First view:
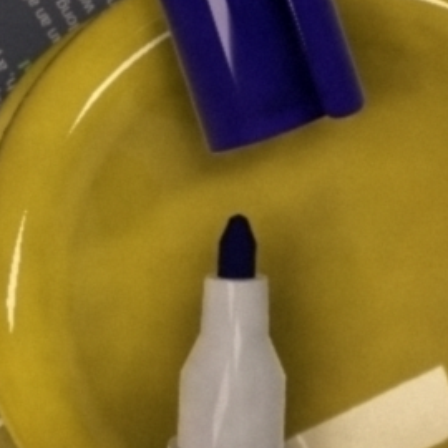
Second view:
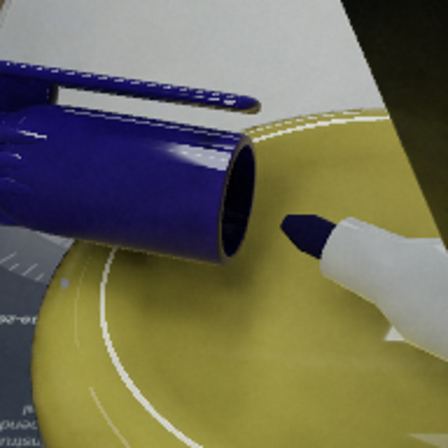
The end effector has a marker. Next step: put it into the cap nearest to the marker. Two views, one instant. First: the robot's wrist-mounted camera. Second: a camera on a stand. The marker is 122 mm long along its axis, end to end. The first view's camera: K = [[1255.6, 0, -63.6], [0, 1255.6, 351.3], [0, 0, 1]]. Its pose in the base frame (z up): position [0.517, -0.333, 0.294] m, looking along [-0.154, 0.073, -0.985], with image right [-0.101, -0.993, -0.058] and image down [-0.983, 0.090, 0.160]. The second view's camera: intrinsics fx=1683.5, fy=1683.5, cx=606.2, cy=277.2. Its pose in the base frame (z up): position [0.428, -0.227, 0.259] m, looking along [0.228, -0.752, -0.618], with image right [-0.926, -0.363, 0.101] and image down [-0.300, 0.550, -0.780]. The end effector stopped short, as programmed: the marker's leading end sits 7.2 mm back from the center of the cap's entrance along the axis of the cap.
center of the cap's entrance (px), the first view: (273, 132)
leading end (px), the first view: (238, 213)
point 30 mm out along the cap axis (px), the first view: (348, 364)
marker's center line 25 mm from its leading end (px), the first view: (230, 418)
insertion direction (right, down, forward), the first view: [-0.35, -0.93, -0.15]
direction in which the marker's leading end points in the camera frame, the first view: [-0.01, -0.98, -0.22]
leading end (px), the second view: (282, 220)
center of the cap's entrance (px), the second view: (238, 201)
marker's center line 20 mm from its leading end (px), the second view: (435, 292)
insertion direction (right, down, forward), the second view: [-0.99, -0.17, 0.02]
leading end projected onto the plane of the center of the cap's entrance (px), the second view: (218, 209)
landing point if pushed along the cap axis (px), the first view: (219, 155)
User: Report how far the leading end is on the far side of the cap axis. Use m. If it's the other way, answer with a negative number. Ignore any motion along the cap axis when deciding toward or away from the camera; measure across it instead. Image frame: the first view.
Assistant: -0.0053
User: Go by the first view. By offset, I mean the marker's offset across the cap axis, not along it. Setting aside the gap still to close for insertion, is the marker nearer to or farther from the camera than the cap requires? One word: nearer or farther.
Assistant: nearer
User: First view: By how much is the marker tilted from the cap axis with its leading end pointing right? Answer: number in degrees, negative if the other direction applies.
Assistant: 20
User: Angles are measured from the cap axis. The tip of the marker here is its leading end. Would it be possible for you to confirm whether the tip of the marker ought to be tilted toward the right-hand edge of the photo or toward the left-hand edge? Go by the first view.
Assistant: It ought to be tilted toward the left-hand edge.
